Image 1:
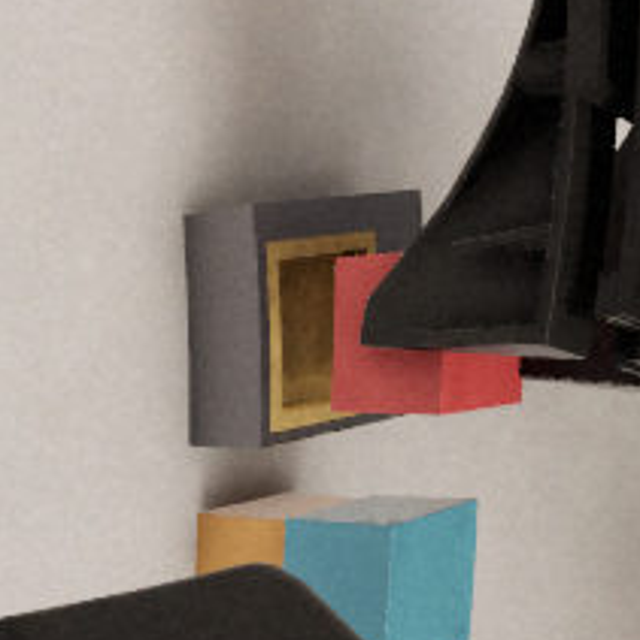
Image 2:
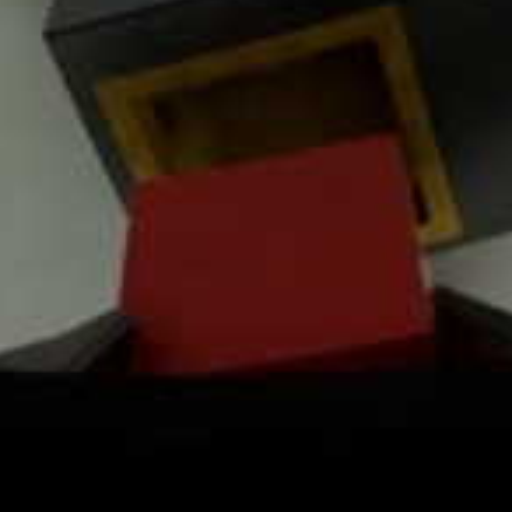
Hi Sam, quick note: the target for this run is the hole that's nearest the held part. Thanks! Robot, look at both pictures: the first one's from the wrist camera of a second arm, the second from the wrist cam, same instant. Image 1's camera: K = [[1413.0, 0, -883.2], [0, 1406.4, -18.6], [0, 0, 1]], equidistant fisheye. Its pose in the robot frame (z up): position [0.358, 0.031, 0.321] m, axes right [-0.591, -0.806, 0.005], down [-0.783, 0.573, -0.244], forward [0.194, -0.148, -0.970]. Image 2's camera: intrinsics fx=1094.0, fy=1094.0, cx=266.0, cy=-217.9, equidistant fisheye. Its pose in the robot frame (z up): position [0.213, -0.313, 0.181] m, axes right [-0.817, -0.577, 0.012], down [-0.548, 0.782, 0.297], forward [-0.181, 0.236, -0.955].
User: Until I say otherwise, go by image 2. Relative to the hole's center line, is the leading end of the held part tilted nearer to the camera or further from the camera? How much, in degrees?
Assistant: Nearer, 2°
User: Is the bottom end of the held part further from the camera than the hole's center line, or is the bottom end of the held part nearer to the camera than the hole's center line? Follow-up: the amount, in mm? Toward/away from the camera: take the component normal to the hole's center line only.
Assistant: Further, 1.9 mm
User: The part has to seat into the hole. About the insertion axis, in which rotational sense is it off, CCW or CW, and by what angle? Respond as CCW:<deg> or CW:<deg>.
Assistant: CW:3
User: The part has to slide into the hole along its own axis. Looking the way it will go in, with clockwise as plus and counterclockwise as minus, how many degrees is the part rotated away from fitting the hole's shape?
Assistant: +3°
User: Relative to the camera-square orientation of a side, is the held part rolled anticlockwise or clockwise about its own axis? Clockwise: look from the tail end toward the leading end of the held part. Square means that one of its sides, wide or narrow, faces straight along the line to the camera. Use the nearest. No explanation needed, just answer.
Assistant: Anticlockwise
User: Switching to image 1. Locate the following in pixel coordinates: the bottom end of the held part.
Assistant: x=377, y=331
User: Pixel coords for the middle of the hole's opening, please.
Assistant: x=327, y=328
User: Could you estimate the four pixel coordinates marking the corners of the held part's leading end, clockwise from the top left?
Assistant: x=335, y=257, x=419, y=255, x=415, y=401, x=330, y=411
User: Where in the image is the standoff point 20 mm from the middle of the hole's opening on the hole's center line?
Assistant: x=377, y=324
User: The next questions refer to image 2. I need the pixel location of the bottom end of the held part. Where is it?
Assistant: x=292, y=251
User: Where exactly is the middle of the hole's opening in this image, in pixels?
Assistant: x=286, y=166
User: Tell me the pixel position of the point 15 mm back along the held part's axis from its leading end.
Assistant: x=296, y=319
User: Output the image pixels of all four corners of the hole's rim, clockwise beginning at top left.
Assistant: x=127, y=99, x=374, y=35, x=431, y=222, x=209, y=277
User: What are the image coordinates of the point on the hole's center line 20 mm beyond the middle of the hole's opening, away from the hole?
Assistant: x=289, y=242
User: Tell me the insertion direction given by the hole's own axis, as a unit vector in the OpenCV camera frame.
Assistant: [-0.01, -0.30, 0.95]
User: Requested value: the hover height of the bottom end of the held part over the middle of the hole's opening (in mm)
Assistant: 20.0 mm
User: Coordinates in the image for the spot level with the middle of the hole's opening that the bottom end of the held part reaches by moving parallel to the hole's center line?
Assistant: x=289, y=175
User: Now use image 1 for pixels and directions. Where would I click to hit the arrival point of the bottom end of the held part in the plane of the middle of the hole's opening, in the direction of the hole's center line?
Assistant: x=327, y=335
